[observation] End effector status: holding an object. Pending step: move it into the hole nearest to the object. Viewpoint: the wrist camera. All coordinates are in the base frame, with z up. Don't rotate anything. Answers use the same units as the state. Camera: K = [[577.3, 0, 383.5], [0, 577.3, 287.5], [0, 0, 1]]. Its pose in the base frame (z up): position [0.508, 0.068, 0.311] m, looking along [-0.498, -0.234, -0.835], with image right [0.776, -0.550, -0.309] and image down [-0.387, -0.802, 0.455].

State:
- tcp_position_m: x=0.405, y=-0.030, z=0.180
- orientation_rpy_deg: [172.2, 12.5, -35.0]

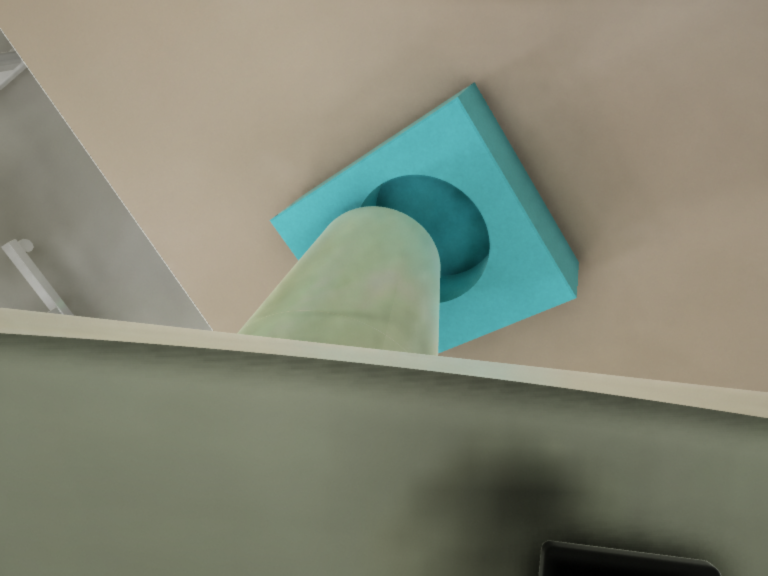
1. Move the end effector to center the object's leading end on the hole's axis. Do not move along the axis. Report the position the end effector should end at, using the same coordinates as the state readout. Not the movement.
x=0.426, y=-0.033, z=0.180

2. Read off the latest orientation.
[172.2, 12.5, -35.0]
